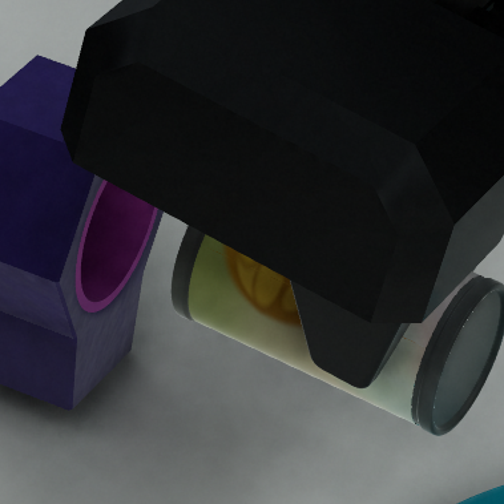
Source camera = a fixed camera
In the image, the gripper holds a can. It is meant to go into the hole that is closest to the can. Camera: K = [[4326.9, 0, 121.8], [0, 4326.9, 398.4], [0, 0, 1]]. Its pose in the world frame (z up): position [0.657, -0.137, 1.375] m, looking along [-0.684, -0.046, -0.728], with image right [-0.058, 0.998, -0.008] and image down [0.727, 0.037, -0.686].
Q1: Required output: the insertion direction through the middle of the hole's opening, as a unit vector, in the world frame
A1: [-0.42, -0.91, 0.00]

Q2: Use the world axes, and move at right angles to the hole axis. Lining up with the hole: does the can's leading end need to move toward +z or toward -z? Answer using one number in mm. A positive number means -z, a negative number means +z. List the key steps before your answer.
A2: Move toward the bottom of the picture ≈ 2.7 mm, along [0.67, -0.31, -0.67]
Move further from the camera ≈ 16.8 mm, along [-0.61, 0.28, -0.74]
z: 2.7 × -0.67 + 16.8 × -0.74 = -14.2 mm
Answer: 14.2

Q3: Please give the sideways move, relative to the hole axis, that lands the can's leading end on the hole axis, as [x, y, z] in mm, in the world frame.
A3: [-8.4, 3.9, -14.3]

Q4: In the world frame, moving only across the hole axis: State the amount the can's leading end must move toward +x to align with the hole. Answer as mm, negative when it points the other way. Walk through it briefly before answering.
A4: Move toward the bottom of the picture ≈ 2.7 mm, along [0.67, -0.31, -0.67]
Move further from the camera ≈ 16.8 mm, along [-0.61, 0.28, -0.74]
x: 2.7 × 0.67 + 16.8 × -0.61 = -8.4 mm
Answer: -8.4

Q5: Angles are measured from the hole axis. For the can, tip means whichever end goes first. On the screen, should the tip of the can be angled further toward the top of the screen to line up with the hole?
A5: No

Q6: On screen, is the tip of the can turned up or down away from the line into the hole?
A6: up

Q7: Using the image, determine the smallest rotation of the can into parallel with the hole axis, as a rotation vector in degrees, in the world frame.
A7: [1, -1, 3]

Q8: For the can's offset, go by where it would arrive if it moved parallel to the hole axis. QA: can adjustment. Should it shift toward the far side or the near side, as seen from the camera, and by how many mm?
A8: Far side, 16.8 mm

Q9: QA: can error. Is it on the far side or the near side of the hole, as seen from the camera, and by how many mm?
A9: Near side, 16.8 mm
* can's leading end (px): [211, 240]
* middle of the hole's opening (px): [120, 223]
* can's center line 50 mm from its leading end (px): [467, 353]
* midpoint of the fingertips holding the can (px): [381, 326]
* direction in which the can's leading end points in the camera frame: [-0.85, -0.39, 0.35]
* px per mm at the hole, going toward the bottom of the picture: 5.6
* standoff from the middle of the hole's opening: 22.9 mm
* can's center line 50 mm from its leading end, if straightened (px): [475, 338]
